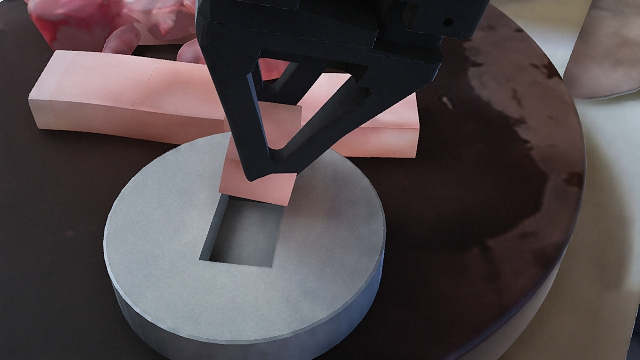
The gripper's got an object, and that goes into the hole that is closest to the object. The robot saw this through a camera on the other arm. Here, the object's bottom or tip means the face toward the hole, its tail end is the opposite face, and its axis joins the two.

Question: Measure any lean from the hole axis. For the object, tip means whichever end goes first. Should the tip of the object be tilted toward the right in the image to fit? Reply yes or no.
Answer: yes
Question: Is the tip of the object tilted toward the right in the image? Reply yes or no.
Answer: no
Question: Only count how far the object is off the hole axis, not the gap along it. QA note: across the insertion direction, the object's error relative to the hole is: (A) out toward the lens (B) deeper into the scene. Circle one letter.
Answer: B
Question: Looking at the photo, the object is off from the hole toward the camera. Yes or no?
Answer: No
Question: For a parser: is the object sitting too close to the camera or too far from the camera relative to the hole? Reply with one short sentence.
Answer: It is too far from the camera.
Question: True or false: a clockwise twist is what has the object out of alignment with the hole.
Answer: False
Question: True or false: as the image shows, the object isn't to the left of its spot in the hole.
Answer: True
